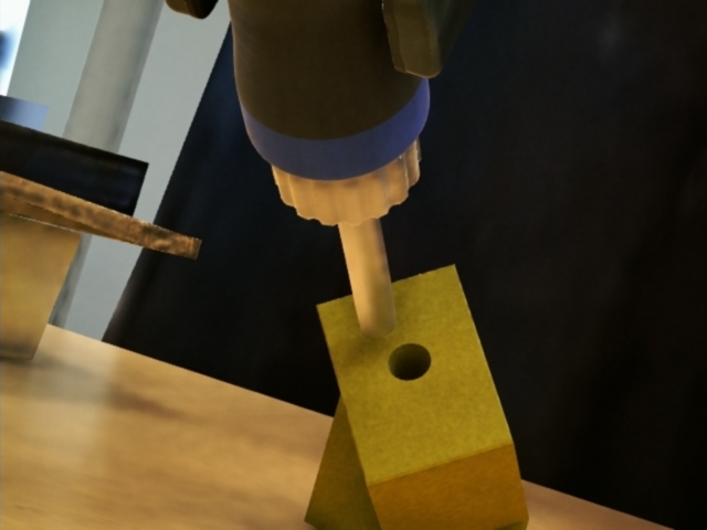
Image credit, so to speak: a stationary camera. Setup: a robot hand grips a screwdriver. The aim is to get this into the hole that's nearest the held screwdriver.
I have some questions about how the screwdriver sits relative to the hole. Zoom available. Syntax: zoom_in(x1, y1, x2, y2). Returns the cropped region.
zoom_in(290, 230, 470, 410)
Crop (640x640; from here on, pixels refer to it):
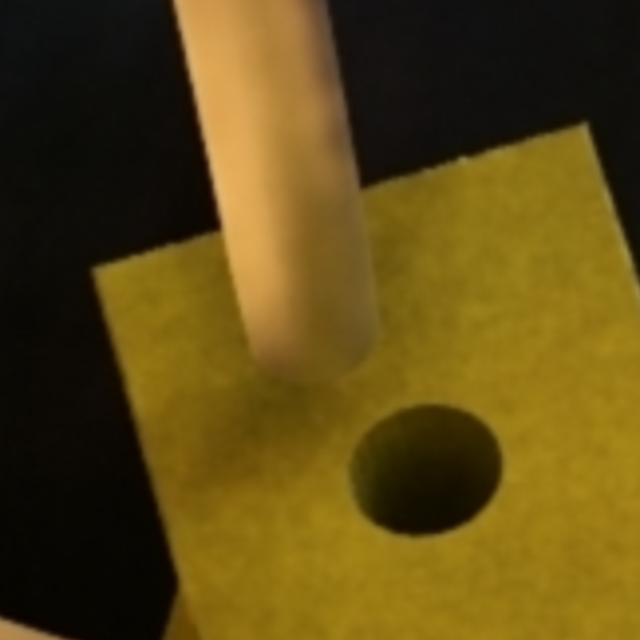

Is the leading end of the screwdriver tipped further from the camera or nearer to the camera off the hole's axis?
nearer

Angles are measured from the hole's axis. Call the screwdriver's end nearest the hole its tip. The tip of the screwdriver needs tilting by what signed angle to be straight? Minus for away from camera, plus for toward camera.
-2°

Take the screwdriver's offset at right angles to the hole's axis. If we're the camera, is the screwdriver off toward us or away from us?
away from us

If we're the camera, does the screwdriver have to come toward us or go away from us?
toward us

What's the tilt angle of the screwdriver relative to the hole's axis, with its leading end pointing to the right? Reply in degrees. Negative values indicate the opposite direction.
-3

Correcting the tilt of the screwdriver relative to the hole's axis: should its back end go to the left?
yes

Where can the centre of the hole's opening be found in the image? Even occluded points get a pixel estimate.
x=425, y=470

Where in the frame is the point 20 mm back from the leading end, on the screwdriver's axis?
x=277, y=137

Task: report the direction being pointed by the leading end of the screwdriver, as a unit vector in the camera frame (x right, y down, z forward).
[0.11, 0.57, 0.81]

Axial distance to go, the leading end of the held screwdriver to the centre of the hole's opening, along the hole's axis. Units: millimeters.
6.8 mm

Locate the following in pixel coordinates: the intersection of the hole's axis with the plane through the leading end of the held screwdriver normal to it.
x=409, y=411

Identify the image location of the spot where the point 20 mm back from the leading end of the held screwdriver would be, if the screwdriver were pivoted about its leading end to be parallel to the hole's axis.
x=260, y=150

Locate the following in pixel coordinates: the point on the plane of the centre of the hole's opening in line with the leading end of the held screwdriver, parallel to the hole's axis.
x=331, y=390

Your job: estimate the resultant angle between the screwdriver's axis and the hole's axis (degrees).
3
